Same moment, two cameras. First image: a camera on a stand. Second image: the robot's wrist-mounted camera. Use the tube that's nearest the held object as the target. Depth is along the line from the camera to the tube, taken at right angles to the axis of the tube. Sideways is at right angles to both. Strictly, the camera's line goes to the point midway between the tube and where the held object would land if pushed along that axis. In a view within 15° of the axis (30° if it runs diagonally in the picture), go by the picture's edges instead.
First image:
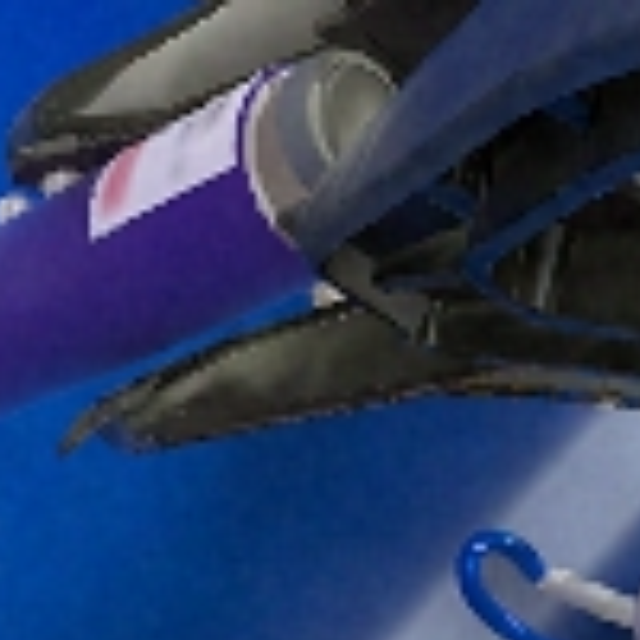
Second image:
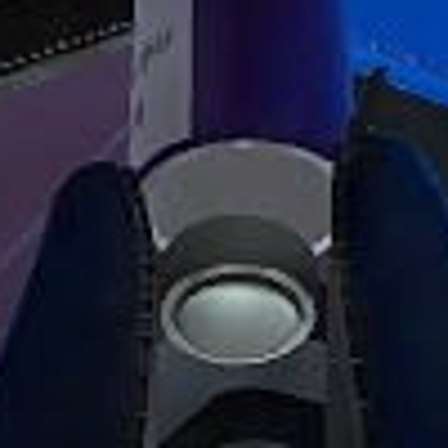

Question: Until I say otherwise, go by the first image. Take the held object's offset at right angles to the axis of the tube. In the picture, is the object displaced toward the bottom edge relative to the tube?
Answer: No
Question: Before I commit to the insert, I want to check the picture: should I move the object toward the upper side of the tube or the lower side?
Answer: Move it toward the lower side in the picture.
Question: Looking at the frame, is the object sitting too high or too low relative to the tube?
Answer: Too high
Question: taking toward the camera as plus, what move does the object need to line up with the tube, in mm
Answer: -1 mm
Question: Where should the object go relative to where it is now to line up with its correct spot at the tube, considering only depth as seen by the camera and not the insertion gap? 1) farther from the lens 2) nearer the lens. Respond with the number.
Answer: 1
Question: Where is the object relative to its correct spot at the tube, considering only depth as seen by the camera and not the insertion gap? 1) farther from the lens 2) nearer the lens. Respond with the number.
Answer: 2
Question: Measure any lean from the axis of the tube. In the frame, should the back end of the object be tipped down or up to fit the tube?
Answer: up
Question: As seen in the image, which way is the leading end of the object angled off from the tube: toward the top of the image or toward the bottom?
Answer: top
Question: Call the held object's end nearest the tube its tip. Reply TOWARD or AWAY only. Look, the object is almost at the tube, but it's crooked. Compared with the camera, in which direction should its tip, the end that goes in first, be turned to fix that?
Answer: AWAY
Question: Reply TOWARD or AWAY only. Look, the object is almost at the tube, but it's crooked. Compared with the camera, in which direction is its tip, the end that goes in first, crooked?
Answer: TOWARD
